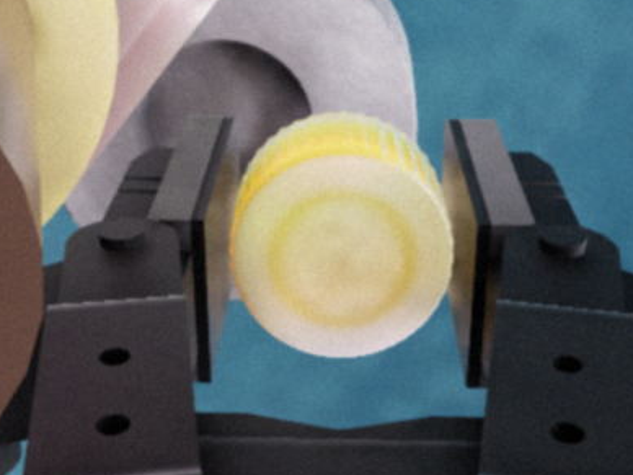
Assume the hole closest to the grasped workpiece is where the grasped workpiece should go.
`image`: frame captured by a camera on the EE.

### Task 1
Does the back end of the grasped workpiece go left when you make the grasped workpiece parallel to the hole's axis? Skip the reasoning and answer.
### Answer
Yes
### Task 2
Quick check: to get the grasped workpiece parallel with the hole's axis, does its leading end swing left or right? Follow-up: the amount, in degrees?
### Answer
2° right
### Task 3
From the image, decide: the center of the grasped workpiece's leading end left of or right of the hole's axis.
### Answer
Right
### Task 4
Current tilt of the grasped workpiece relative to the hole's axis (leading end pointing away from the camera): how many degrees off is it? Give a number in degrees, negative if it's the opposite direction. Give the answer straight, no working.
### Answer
+4
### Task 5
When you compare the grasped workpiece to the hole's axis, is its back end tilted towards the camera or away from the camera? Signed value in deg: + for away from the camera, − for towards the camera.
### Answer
-4
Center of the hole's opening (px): (224, 128)
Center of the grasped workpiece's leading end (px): (339, 210)
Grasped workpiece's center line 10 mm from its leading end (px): (341, 233)
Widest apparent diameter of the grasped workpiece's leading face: 206 px
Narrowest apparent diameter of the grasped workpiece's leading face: 194 px
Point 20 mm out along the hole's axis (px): (206, 165)
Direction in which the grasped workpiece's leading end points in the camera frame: [0.00, -0.29, 0.96]
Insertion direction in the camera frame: [0.06, -0.33, 0.94]
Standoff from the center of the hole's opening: 29.9 mm
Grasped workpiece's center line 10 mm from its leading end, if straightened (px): (337, 236)
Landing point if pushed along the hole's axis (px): (345, 148)
